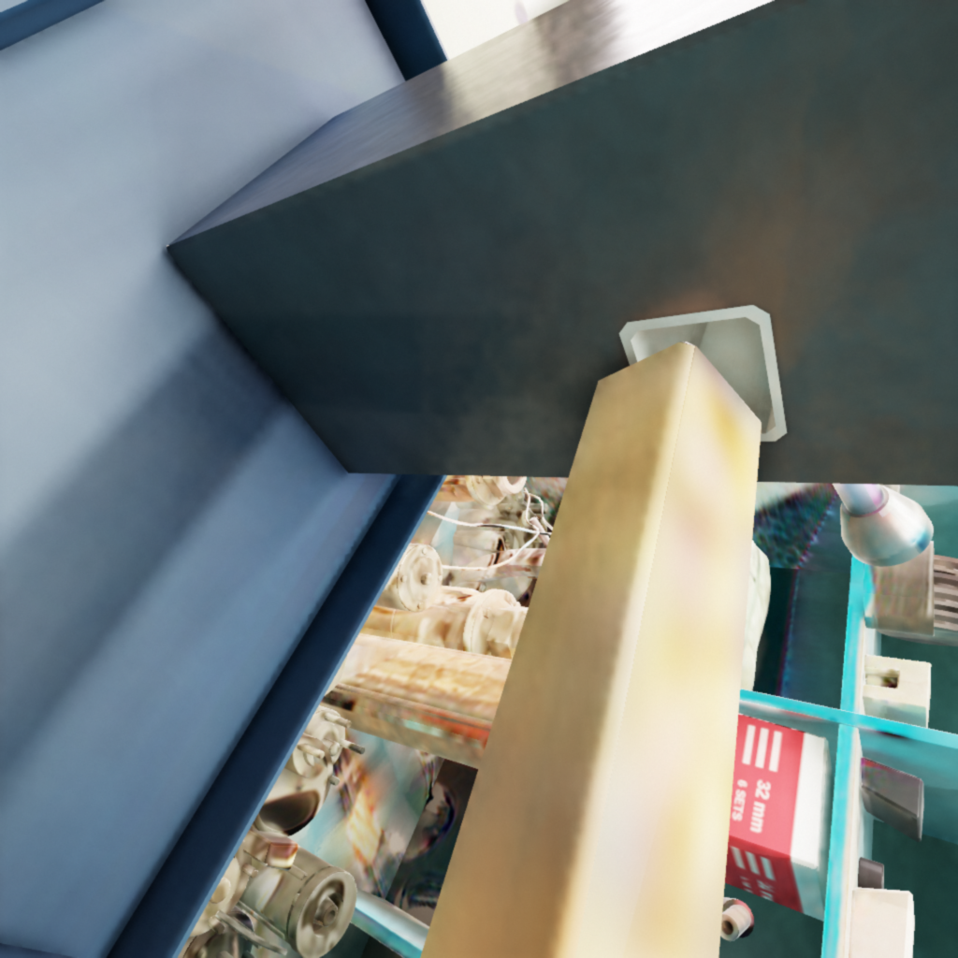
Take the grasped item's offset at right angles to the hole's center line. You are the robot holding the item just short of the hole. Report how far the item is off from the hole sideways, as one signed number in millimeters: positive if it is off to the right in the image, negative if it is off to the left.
-2.2 mm
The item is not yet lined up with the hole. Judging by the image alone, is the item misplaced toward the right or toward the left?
Toward the left
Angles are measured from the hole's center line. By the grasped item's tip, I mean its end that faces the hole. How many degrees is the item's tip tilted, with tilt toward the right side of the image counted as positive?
-5°
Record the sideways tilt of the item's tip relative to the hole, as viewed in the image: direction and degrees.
Left, 5°
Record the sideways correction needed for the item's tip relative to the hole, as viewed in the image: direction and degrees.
Right, 5°
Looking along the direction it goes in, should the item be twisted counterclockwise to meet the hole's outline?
No.
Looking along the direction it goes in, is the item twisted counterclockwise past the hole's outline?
Yes.
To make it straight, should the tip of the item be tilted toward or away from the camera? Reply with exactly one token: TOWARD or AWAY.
AWAY
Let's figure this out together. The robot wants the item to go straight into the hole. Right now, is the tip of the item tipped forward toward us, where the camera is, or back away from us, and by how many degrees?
Forward toward us, 2 degrees.
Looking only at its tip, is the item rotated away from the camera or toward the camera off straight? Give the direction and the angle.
Toward the camera, 2°
